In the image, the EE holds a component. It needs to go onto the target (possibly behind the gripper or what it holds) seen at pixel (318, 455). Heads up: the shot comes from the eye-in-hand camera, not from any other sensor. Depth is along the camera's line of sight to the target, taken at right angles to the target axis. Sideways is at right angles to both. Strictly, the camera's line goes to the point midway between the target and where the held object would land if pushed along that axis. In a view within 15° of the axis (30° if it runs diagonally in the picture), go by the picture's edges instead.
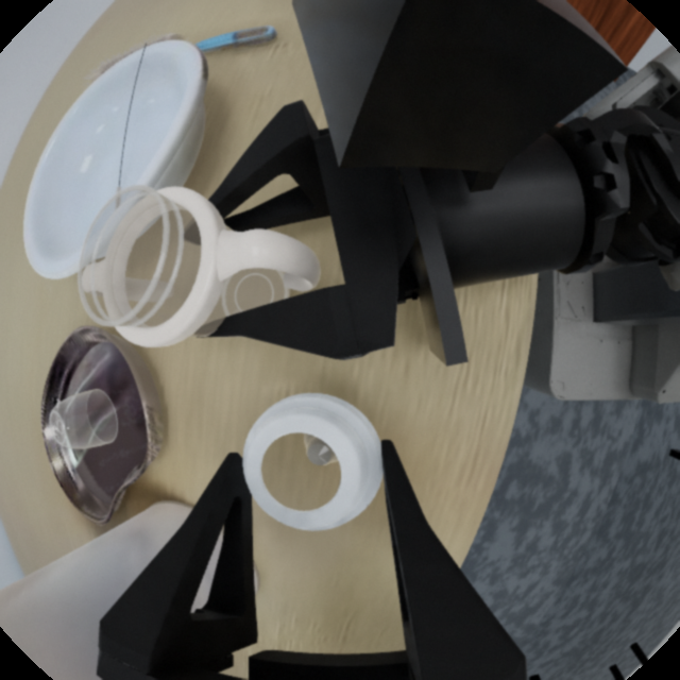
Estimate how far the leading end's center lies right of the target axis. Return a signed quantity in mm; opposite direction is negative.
-0.4

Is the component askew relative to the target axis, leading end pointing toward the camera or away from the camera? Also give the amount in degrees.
away, 14°

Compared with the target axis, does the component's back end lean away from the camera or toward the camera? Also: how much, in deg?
toward, 14°

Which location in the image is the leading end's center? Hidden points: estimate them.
(313, 461)

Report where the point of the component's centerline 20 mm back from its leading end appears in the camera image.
(301, 471)

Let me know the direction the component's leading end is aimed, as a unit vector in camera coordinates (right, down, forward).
[0.10, 0.23, 0.97]

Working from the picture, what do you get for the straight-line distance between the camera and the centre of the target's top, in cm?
12.3 cm

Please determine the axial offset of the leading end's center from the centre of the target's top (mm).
7.5 mm

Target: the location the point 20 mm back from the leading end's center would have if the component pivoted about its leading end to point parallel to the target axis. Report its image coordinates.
(298, 485)

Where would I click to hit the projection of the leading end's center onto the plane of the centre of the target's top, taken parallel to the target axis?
(317, 454)
